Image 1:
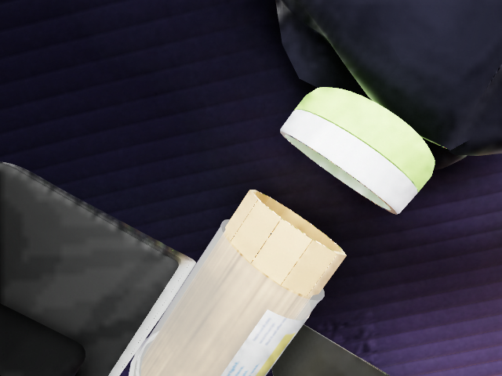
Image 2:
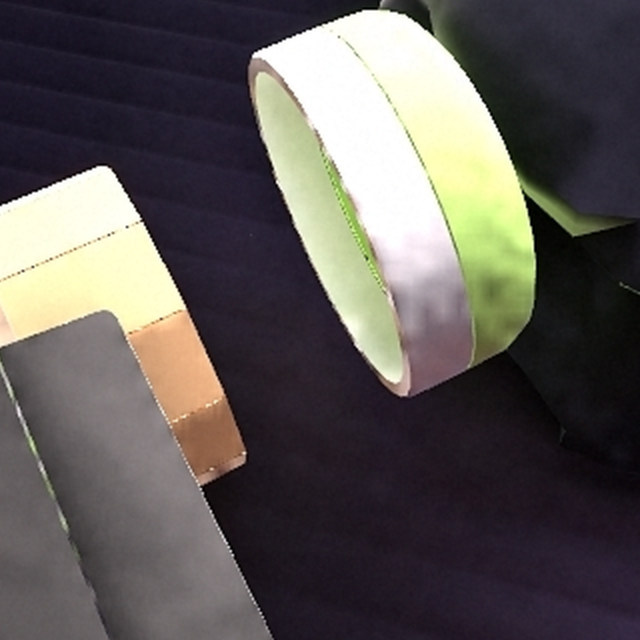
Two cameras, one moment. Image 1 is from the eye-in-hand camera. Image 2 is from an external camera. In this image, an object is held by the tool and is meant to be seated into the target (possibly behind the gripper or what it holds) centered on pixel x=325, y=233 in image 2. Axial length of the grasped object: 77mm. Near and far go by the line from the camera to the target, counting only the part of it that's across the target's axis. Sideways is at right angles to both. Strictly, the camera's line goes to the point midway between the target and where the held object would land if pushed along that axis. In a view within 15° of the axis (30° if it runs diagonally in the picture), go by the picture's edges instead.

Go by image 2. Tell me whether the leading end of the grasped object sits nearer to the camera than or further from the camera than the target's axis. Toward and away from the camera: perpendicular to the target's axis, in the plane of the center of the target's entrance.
further

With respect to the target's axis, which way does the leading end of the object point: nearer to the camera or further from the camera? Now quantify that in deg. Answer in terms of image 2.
further, 5.0°

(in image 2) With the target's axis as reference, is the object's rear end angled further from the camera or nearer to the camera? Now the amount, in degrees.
nearer, 5.0°

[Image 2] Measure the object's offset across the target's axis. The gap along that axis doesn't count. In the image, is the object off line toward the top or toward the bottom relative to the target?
Toward the bottom
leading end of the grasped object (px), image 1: [296, 219]
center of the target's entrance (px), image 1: [334, 171]
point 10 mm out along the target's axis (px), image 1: [315, 195]
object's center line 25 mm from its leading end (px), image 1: [257, 275]
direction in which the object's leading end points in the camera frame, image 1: [0.54, -0.83, -0.11]
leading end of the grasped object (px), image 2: [174, 317]
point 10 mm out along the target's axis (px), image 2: [251, 266]
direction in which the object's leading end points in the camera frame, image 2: [0.87, -0.42, 0.24]
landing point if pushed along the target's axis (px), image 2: [330, 246]
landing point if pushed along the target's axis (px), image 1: [334, 172]
